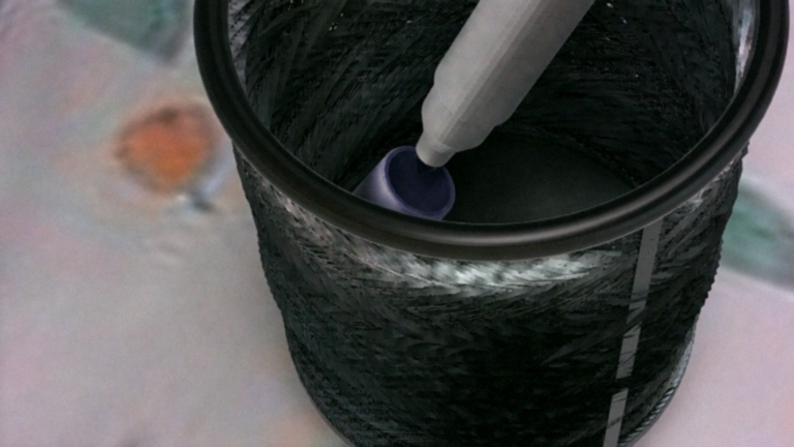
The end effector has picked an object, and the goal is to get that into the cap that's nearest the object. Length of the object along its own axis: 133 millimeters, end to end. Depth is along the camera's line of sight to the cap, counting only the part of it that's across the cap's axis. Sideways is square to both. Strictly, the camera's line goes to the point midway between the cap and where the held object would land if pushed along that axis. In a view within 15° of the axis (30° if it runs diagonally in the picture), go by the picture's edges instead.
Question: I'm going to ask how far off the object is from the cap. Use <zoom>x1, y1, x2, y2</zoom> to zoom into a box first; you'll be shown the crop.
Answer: <zoom>360, 60, 580, 280</zoom>
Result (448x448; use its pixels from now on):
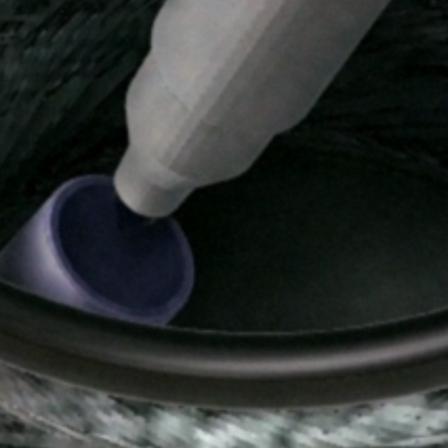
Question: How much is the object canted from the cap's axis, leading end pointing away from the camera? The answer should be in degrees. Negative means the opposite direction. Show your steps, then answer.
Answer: If it were straight, the object would be seen about 46° from end-on
It's seen about 40° from end-on
Its back end leans 46 - 40 = 6° nearer to the camera, so its leading end points further from the camera
=> +6
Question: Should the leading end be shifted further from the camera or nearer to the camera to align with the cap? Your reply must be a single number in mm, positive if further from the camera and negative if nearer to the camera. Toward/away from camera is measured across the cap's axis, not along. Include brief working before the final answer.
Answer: Leading end at (123, 222), cap at (121, 246)
Gap along the axis ≈ 3.5 mm
Pushed straight in, it lands at (104, 242)
Its miss has a component of 8.9 px nearer to the camera
Scale that way ≈ 7.59 px/mm
Offset = 8.9 / 7.59 = 1.2 mm
=> +1.2
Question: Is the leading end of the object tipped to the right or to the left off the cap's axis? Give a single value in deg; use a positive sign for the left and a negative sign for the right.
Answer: -6
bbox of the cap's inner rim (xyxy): [57, 184, 184, 309]
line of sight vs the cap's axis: 46°
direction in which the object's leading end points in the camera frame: [-0.35, 0.50, 0.79]
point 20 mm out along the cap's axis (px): (234, 129)
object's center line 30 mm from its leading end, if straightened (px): (297, 40)
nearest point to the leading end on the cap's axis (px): (140, 226)
